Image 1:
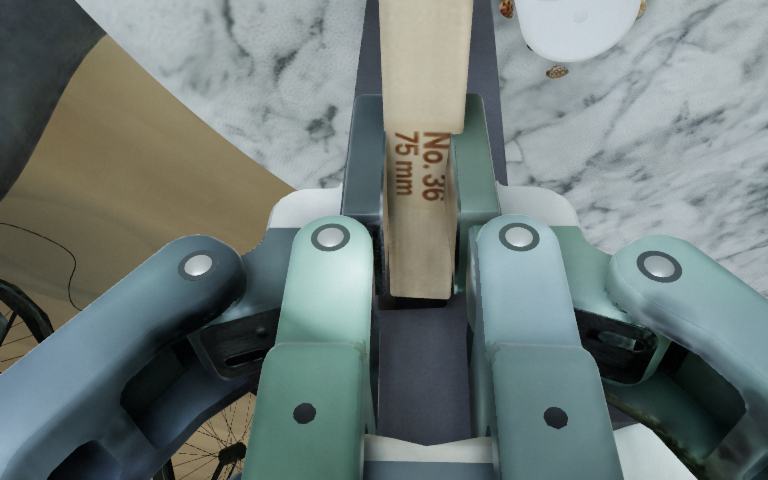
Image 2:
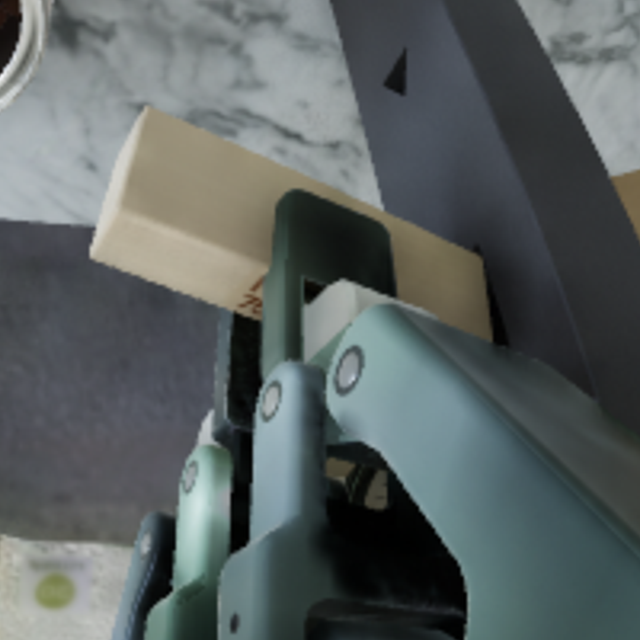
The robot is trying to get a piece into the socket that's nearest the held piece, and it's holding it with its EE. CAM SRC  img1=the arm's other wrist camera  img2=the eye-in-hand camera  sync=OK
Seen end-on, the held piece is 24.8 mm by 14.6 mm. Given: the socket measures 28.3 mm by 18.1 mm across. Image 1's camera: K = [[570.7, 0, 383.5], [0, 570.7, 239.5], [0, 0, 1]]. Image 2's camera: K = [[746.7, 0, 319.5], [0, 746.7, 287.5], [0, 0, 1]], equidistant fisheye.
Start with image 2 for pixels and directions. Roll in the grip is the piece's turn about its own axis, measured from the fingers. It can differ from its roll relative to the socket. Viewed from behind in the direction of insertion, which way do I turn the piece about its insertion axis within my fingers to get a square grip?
Anticlockwise
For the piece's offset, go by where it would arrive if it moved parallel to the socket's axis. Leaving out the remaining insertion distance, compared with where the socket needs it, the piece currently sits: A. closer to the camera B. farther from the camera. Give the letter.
A
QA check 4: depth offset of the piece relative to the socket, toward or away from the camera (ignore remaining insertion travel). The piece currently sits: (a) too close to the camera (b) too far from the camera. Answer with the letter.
a
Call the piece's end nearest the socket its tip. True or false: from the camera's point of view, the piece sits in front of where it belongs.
True
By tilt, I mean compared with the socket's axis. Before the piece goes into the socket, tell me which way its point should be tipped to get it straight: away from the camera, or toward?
Toward
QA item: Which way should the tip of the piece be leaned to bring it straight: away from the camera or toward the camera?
The tip should be leaned 1.9° toward the camera.
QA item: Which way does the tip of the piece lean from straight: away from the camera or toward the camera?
The tip leans 1.9° away from the camera.
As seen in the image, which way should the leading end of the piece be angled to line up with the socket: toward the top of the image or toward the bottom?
top
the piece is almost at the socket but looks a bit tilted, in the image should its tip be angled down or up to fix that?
its tip should be angled up.
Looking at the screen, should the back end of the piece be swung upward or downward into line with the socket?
downward
